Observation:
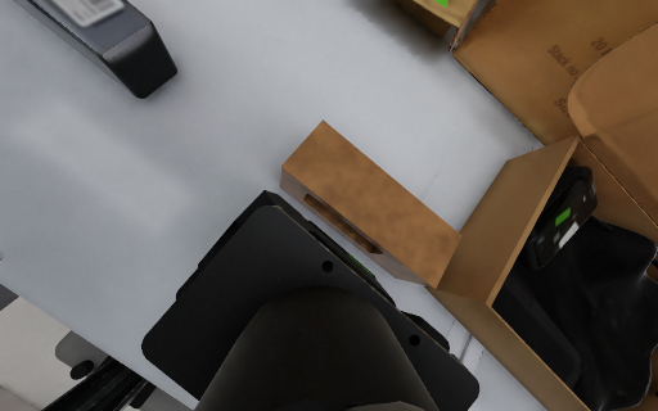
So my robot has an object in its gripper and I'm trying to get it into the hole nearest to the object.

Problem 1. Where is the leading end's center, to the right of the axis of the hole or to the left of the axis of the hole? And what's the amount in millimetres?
right, 9.5 mm
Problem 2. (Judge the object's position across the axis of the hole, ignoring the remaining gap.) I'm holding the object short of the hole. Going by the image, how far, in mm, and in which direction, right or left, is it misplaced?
9.5 mm, right
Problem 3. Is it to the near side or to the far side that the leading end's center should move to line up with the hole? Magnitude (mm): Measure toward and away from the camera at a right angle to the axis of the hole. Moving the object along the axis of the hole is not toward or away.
Hard to tell from this view: somewhere between 16.0 mm to the near side and 2.0 mm to the far side. I'd look again from closer, or from another side.
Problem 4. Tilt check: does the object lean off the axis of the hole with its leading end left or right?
right
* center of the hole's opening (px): (341, 225)
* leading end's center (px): (340, 248)
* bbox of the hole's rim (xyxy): [302, 192, 385, 254]
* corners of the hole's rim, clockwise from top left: (307, 192), (385, 254), (370, 253), (302, 200)
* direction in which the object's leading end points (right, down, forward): [0.62, -0.73, 0.29]
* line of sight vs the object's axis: 80 deg
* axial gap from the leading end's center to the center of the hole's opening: 15.4 mm
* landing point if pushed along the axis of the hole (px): (350, 233)
